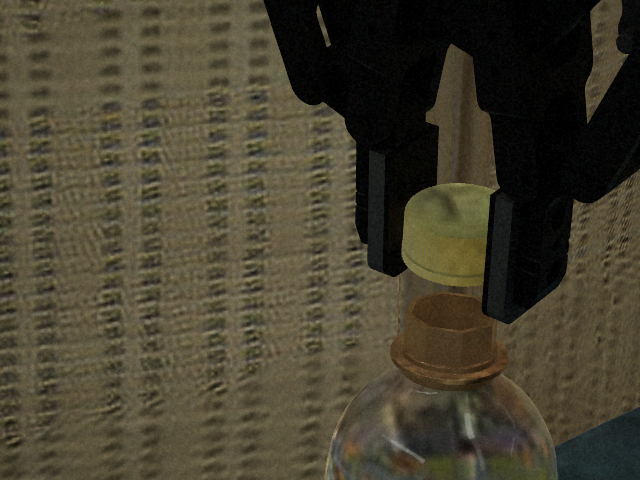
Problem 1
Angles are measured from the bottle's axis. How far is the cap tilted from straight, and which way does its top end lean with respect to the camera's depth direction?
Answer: 7 degrees, top end toward the camera
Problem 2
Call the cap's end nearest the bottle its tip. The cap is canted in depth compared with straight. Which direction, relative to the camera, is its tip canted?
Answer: Away from the camera
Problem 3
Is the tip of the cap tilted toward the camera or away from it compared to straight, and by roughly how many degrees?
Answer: Away from the camera, 7°
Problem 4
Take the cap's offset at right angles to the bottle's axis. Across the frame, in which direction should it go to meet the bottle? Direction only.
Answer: left
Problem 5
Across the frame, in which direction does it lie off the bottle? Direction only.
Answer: right
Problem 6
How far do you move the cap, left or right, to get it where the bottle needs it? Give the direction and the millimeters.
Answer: 0.8 mm left
